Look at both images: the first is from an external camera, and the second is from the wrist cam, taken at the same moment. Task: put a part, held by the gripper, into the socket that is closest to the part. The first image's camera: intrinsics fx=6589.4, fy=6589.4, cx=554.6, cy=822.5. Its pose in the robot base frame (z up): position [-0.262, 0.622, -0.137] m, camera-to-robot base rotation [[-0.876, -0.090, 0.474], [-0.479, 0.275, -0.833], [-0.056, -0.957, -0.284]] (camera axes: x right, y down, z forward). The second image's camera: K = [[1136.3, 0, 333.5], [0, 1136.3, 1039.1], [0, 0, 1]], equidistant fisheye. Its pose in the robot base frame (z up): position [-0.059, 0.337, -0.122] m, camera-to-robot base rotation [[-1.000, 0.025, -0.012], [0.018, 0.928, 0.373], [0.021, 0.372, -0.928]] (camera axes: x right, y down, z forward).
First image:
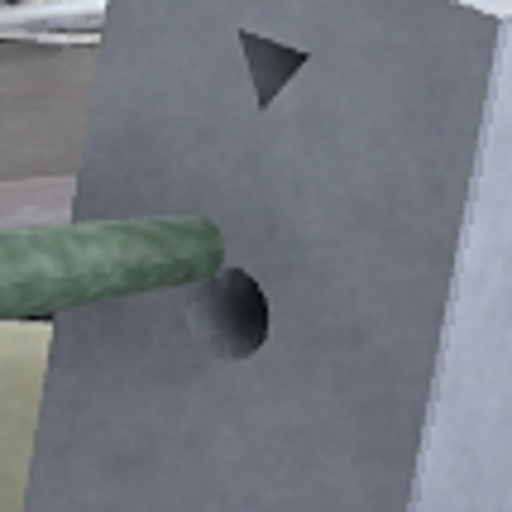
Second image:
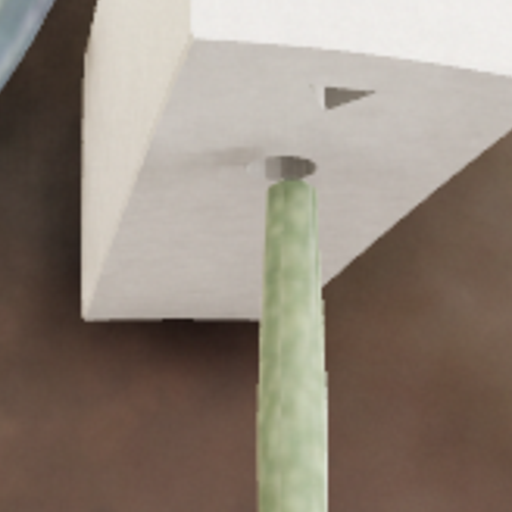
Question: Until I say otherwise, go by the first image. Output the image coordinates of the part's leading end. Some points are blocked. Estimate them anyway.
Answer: (205, 247)
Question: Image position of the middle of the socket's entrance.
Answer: (226, 312)
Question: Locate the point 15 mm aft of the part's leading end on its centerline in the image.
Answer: (62, 266)
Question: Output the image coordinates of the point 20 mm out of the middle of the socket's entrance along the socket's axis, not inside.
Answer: (42, 387)
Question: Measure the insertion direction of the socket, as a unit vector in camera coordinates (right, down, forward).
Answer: [0.48, -0.28, 0.83]
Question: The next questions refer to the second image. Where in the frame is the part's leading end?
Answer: (291, 182)
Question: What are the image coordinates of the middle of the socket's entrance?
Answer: (281, 168)
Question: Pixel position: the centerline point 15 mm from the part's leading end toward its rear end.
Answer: (292, 345)
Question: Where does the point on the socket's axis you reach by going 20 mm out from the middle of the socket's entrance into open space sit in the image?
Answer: (285, 386)
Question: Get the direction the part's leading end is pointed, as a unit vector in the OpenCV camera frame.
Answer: [-0.01, -0.97, -0.25]
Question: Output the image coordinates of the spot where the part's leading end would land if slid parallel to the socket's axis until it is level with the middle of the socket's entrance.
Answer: (291, 148)
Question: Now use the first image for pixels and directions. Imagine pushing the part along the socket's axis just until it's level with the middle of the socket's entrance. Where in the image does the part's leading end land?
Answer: (233, 236)
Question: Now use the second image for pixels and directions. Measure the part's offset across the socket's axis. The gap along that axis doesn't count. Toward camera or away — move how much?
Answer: 5 mm away from the camera.
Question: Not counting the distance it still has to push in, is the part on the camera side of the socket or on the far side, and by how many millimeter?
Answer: On the camera side, 5 mm.
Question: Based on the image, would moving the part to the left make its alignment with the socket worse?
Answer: No
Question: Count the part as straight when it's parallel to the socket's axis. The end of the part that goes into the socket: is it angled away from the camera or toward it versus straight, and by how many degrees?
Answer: Away from the camera, 8°
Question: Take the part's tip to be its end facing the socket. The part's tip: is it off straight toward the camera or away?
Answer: Away, by 8°.
